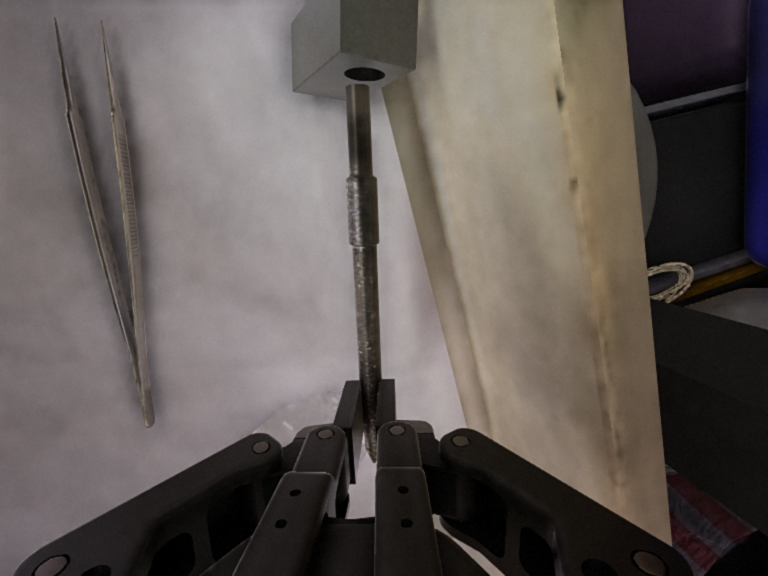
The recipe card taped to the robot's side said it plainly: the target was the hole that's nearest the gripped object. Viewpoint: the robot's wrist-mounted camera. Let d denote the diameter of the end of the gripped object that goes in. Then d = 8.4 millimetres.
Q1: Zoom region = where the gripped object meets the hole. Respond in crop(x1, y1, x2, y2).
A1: crop(260, 40, 400, 180)
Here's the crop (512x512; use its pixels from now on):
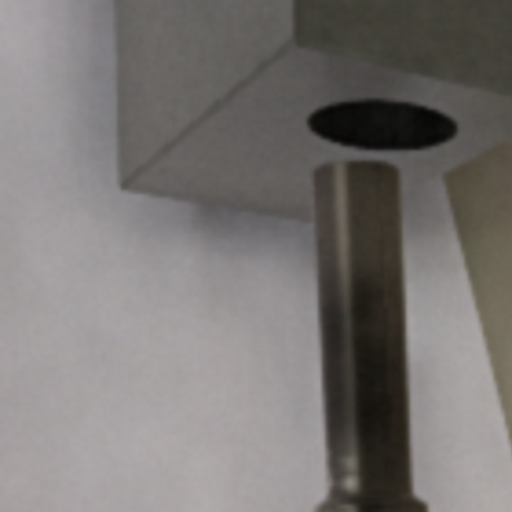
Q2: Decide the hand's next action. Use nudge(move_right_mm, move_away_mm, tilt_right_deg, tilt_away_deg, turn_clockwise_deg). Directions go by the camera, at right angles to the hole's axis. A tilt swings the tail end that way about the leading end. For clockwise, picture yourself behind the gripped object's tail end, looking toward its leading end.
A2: nudge(2.5, 1.4, -3, -2, 0)
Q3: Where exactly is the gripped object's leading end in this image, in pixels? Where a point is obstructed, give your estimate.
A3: (355, 170)
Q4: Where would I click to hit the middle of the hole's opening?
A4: (382, 126)
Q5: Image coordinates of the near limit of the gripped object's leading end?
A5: (355, 158)
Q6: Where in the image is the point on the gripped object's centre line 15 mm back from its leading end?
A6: (363, 343)
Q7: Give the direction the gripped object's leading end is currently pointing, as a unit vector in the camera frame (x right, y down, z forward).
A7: [-0.03, -0.97, -0.25]
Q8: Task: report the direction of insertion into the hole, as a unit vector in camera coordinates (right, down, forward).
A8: [0.03, -0.98, -0.21]
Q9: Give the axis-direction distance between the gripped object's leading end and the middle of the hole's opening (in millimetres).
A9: 4
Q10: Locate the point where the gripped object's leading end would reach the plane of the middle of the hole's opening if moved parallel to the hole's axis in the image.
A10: (356, 120)
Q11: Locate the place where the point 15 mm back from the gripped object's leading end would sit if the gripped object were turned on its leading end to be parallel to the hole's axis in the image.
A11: (353, 342)
